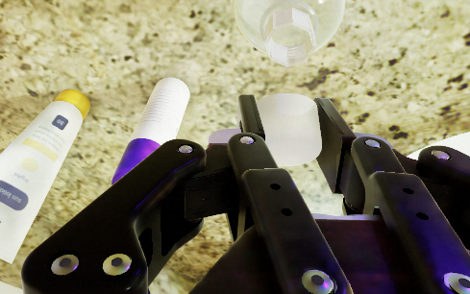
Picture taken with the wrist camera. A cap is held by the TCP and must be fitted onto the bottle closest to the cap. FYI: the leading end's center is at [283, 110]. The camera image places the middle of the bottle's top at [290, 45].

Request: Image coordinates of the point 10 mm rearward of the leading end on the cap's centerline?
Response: [285, 132]
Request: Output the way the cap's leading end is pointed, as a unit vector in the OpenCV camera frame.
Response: [0.03, -0.78, 0.62]
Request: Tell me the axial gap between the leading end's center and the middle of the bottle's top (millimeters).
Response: 21.2
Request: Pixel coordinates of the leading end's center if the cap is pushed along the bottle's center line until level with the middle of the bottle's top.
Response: [282, 82]
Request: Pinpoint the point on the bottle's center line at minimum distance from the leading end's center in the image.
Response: [292, 71]
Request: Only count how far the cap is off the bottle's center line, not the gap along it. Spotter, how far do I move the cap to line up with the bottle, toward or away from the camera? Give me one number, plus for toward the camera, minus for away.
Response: +19.5 mm
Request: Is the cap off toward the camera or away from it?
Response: away
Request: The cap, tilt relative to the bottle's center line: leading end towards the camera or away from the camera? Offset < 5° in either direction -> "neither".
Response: towards
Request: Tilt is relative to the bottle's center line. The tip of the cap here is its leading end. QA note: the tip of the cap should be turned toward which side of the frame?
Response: Right
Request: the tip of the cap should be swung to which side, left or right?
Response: right
